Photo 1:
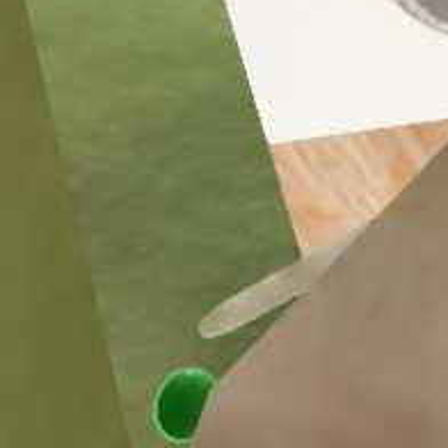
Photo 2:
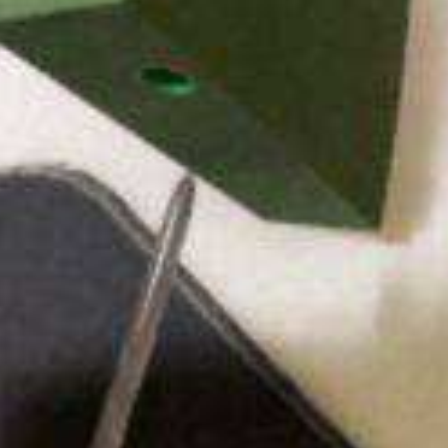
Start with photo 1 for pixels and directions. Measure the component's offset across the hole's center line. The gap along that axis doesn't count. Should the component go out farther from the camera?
Yes

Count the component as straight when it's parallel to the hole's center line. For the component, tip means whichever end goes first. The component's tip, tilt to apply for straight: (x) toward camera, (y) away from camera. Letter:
y

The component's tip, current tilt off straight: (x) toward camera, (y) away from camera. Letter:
x

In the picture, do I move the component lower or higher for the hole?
Move it lower in the picture.

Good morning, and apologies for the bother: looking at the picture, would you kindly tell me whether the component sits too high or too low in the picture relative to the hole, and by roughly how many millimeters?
Too high, by 6.3 mm

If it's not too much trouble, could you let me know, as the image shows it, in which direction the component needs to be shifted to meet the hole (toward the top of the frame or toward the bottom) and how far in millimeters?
Toward the bottom of the frame, 6.3 mm
